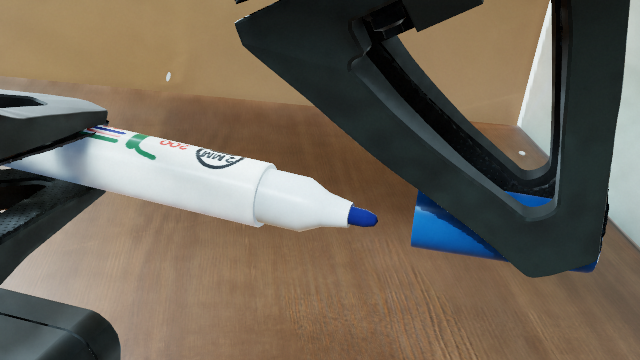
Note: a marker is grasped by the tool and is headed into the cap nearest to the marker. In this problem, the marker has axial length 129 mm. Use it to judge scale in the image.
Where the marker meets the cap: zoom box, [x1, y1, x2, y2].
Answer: [260, 130, 450, 320]
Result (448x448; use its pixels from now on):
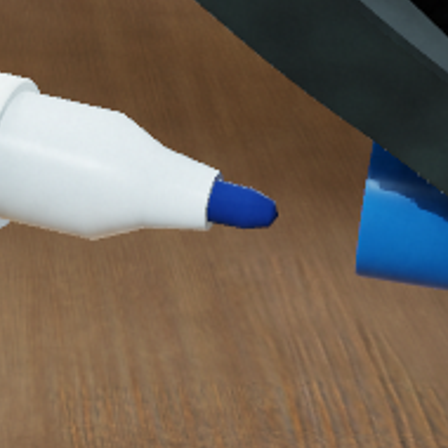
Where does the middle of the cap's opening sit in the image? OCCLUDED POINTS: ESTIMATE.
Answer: [367, 195]
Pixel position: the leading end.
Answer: [278, 215]
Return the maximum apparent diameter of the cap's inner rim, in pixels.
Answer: 143
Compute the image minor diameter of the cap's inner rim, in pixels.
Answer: 6
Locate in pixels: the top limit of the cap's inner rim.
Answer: [378, 123]
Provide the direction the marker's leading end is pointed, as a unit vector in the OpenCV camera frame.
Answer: [0.94, 0.21, -0.28]
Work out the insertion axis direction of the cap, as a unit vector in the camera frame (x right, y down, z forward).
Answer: [0.97, 0.15, -0.17]
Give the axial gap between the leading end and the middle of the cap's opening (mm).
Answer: 8.1
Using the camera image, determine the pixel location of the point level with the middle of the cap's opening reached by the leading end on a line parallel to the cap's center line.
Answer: [363, 229]
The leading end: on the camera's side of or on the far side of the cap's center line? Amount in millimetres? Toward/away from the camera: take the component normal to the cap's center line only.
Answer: Unclear from this view: probably between 3.0 mm to the camera's side and 20.0 mm to the far side. I'd look again from closer, or from another side.
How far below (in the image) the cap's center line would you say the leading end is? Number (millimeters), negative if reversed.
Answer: 3.3
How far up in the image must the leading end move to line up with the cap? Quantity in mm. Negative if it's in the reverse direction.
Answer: 3.3
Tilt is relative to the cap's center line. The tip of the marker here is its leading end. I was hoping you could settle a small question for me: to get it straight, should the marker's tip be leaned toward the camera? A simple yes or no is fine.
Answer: No
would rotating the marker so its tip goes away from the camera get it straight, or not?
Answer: yes
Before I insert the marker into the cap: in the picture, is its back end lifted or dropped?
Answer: Lifted
